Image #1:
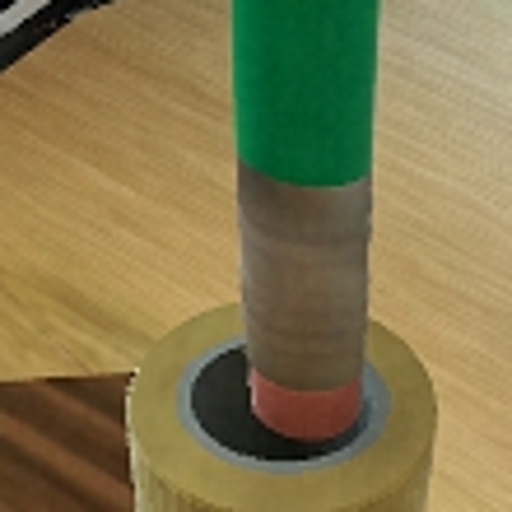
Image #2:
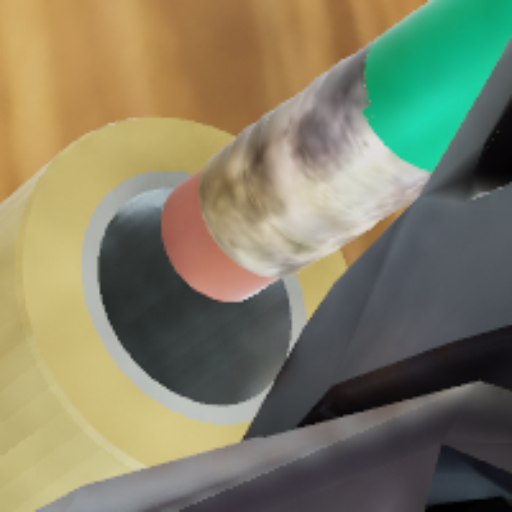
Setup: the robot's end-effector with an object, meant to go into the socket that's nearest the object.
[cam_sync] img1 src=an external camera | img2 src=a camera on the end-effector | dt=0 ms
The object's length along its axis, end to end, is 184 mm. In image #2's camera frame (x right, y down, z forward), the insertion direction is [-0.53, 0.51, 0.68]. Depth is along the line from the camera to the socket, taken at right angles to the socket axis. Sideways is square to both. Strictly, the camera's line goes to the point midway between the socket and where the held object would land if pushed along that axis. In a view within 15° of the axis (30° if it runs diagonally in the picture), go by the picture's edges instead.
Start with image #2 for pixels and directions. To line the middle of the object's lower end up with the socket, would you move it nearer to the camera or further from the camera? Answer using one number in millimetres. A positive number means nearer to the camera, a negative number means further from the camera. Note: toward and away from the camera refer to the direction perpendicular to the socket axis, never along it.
+3
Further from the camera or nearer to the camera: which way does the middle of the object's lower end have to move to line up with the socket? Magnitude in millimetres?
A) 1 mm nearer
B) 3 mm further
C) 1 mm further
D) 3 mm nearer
D
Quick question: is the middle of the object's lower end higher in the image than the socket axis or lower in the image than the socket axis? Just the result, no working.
higher
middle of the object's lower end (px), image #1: (305, 411)
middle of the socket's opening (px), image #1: (282, 397)
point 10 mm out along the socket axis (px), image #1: (284, 307)
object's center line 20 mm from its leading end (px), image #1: (307, 213)
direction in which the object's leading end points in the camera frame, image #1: [-0.11, 0.70, 0.70]
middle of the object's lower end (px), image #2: (209, 244)
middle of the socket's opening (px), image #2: (195, 295)
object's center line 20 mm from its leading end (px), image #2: (369, 132)
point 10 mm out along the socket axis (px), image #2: (271, 239)
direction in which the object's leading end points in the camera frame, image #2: [-0.55, 0.48, 0.68]
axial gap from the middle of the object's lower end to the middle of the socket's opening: 1 mm
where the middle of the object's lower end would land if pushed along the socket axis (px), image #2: (200, 250)
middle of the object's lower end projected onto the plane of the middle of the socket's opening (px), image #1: (305, 421)
